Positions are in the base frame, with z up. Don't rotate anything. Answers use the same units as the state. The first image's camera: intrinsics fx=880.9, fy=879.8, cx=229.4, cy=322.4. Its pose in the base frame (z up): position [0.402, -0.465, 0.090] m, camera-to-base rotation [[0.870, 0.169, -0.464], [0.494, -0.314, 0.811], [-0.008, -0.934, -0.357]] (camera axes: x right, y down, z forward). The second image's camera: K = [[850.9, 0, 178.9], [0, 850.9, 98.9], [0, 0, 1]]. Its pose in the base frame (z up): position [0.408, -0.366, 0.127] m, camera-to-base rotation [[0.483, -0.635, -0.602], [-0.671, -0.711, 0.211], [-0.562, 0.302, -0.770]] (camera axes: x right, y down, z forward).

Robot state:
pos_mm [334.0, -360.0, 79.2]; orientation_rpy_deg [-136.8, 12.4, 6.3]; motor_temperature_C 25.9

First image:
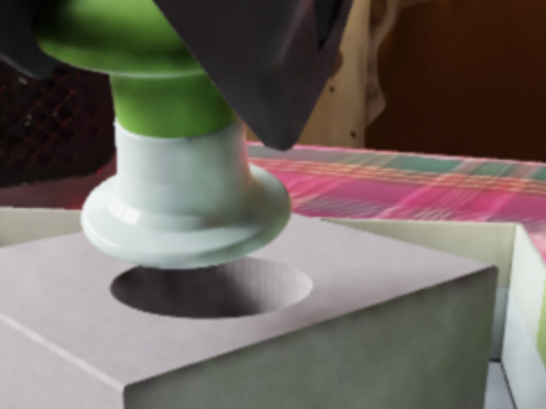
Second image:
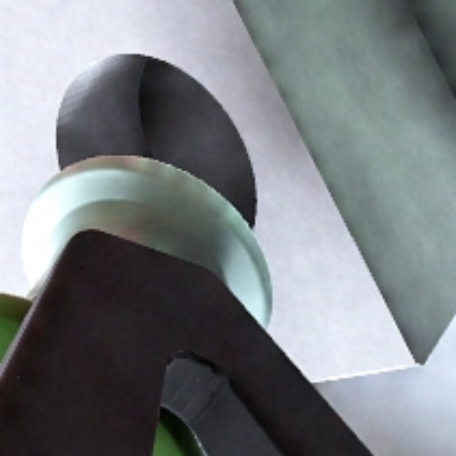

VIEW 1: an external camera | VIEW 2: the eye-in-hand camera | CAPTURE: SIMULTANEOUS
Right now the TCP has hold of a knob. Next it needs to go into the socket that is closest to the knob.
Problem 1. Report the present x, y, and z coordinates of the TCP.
[334.0, -360.0, 79.2]

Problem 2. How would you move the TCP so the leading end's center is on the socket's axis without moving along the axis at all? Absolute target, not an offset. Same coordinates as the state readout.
[331.7, -349.6, 79.2]
